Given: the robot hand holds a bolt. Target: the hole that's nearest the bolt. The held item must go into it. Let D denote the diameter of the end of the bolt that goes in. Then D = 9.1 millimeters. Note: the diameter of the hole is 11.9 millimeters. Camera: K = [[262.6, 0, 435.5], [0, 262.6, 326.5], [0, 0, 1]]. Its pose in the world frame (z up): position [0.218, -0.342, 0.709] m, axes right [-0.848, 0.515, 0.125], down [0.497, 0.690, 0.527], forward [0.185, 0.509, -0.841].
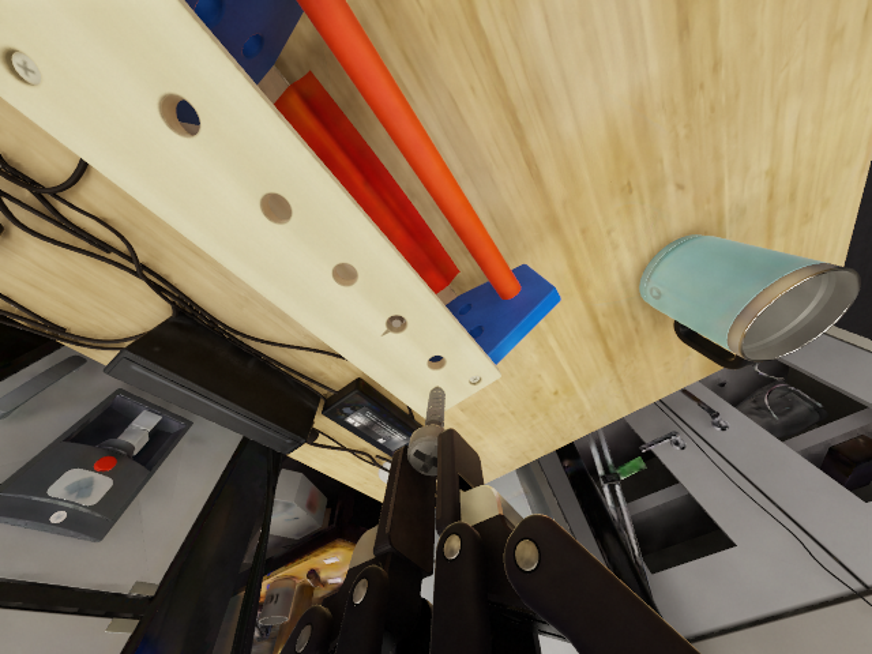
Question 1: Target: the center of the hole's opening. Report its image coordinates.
[436, 363]

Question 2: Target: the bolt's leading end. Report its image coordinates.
[437, 390]

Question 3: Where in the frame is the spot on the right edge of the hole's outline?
[445, 361]

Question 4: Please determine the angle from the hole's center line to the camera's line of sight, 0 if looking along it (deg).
40 deg

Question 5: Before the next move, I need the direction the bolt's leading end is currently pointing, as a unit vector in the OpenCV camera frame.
[0.06, -0.32, 0.95]

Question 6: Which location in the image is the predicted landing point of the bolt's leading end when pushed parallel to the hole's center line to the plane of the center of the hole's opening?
[432, 359]

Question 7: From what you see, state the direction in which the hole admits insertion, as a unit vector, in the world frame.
[0.00, 0.00, -1.00]

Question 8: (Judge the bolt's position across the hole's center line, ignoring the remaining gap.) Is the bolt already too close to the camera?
Yes

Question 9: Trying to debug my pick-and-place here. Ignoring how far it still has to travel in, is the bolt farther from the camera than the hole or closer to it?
Closer

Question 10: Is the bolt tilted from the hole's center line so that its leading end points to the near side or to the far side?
far side

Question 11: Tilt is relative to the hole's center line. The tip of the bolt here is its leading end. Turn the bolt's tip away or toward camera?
toward

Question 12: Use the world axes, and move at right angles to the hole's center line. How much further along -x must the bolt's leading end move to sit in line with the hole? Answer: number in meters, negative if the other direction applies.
0.0009

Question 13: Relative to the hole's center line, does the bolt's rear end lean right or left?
left

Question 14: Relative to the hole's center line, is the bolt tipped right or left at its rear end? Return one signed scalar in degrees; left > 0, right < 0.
8

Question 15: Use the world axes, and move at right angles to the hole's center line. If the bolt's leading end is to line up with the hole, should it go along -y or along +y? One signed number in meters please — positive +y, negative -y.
0.0044

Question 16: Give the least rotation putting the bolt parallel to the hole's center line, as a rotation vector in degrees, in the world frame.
[-17, -2, 0]

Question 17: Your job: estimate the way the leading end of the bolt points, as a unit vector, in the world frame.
[-0.03, 0.29, -0.96]
